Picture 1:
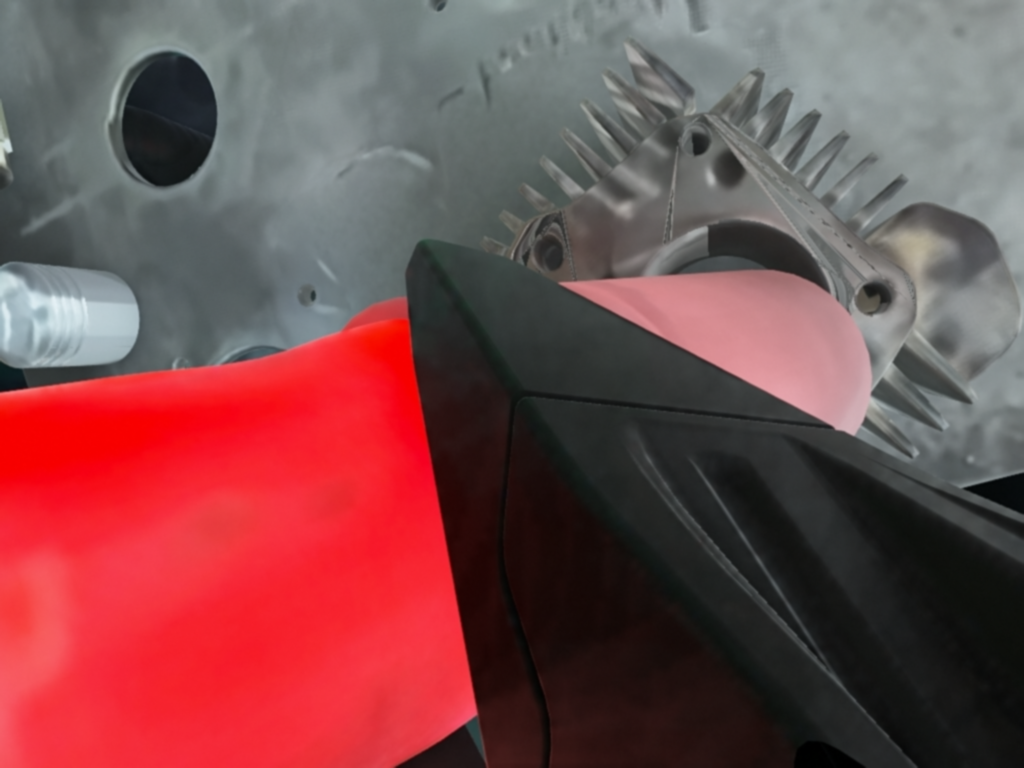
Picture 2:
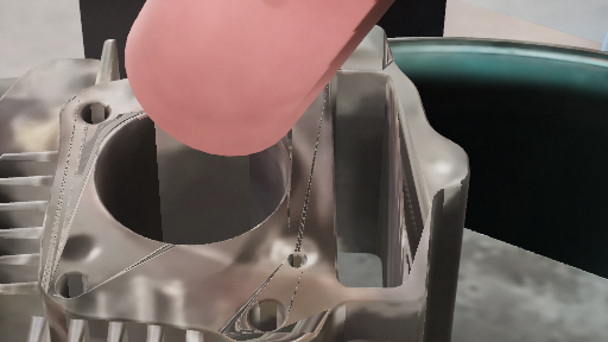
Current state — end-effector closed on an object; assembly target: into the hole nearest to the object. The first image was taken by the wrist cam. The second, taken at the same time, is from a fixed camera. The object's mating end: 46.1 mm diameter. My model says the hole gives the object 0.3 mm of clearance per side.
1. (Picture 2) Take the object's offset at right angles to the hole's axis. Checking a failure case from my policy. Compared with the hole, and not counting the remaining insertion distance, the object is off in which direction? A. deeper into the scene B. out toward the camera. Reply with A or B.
A
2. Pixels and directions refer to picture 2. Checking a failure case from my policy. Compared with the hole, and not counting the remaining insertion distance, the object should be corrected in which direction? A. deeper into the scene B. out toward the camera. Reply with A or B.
B
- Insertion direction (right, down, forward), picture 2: [-0.01, 0.70, 0.72]
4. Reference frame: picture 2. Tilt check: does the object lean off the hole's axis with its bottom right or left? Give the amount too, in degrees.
21 degrees left
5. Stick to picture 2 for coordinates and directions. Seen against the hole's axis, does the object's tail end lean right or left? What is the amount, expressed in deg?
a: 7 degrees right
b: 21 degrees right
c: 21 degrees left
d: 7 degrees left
b
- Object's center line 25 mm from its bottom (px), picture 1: [704, 395]
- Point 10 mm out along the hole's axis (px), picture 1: [727, 316]
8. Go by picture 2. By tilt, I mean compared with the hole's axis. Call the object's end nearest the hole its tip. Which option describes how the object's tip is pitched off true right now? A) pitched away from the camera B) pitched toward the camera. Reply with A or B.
A
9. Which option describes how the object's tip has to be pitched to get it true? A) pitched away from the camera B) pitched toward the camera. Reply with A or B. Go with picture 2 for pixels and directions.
B
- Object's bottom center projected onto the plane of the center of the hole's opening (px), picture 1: [750, 371]
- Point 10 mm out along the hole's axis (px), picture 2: [191, 143]
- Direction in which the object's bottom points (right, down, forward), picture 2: [-0.38, 0.46, 0.80]
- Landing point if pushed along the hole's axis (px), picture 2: [216, 133]
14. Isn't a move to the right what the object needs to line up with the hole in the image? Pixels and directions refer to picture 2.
No
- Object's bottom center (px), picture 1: [755, 375]
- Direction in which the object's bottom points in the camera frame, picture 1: [0.67, -0.16, 0.73]
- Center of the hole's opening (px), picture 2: [192, 171]
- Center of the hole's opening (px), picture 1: [726, 317]
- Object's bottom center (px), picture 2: [214, 72]
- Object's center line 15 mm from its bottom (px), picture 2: [236, 41]
